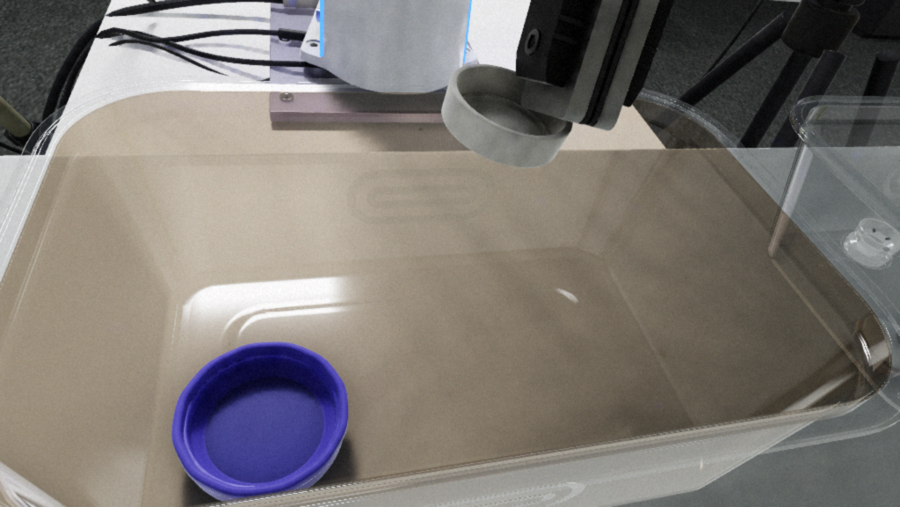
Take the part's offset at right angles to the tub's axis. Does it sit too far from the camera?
Yes.

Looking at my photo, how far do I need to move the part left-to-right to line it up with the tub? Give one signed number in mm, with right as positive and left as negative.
-3.6 mm

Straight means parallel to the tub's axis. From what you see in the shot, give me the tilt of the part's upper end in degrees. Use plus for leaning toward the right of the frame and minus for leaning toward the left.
9°

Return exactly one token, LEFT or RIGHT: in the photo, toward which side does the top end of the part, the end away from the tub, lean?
RIGHT

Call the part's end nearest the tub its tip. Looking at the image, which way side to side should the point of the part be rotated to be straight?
Right

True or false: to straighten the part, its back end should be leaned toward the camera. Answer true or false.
true
